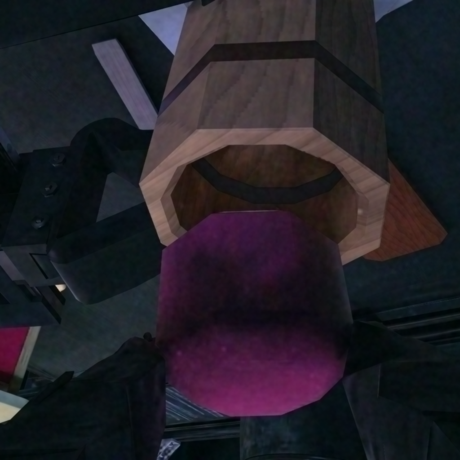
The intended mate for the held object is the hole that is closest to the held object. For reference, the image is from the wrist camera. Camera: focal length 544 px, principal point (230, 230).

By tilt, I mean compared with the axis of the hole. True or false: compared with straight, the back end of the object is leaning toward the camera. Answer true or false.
true

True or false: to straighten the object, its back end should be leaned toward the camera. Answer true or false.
false

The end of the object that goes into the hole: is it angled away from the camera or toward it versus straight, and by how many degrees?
Away from the camera, 4.5°

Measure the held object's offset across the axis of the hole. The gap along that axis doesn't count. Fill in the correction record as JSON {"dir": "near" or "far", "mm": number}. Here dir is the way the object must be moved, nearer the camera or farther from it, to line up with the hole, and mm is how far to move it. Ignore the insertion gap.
{"dir": "far", "mm": 2.1}

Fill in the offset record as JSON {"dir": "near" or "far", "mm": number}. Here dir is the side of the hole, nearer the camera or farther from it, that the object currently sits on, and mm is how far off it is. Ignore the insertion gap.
{"dir": "near", "mm": 2.1}

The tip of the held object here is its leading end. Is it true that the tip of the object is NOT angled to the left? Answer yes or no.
no

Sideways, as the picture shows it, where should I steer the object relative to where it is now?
Further right

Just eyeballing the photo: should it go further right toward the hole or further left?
It should go further right.

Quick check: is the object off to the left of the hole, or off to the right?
It's off to the left.
